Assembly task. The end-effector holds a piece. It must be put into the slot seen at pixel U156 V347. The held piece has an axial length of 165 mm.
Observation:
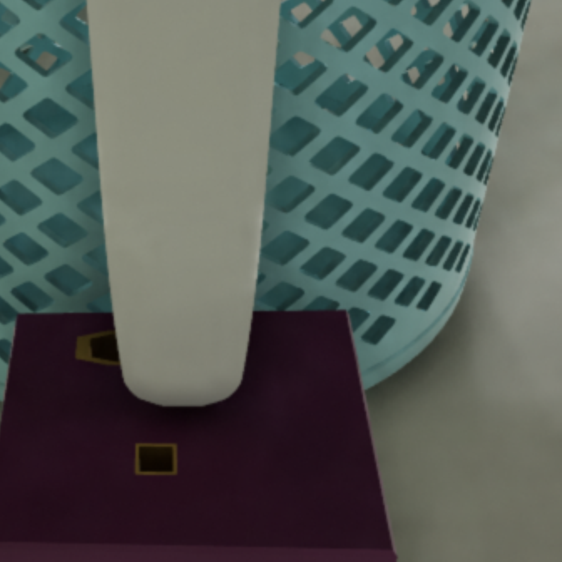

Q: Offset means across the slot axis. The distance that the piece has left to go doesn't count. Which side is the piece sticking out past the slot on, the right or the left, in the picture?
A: right
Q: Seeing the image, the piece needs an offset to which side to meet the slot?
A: The left
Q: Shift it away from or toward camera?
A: Away
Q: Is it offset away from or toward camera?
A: Toward
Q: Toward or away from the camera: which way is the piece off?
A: Toward the camera
